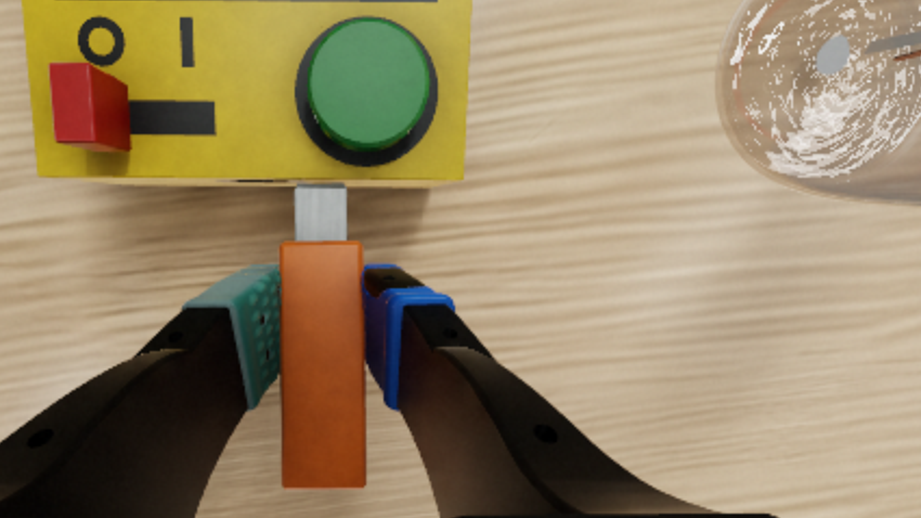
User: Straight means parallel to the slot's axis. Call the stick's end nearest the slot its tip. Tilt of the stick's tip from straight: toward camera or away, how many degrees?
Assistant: Away, 10°
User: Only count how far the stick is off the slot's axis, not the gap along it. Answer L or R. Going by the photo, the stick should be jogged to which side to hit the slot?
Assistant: L
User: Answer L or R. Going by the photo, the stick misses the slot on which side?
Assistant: R
